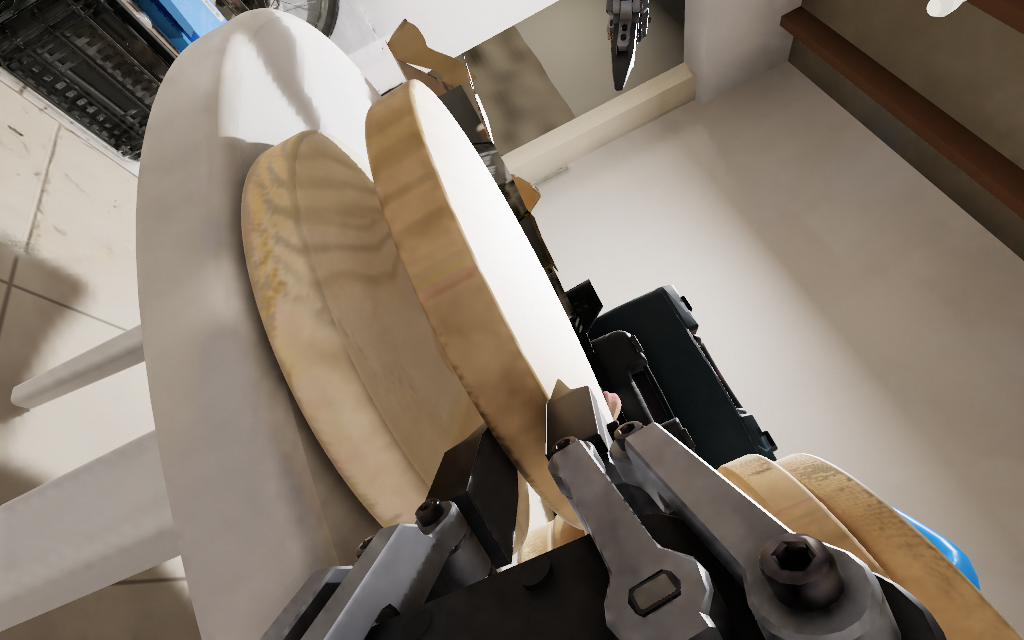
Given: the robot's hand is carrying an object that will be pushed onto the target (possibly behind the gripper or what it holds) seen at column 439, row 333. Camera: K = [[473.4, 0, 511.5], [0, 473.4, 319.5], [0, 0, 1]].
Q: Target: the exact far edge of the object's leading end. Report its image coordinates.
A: (526,297)
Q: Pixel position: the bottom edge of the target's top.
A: (531,520)
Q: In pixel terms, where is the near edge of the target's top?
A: (353,371)
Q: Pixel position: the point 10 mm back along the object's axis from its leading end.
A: (520,301)
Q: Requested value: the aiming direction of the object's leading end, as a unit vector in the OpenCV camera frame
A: [-0.88, 0.44, 0.18]
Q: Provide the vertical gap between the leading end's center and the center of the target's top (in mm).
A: 32.3
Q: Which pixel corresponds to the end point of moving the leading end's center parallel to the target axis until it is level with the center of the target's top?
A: (442,339)
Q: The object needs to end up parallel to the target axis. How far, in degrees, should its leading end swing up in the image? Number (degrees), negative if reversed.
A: 1
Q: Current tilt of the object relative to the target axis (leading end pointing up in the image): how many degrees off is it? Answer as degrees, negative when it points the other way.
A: -1
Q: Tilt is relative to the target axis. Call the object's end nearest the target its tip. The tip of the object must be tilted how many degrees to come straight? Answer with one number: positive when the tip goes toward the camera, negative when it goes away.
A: +5°
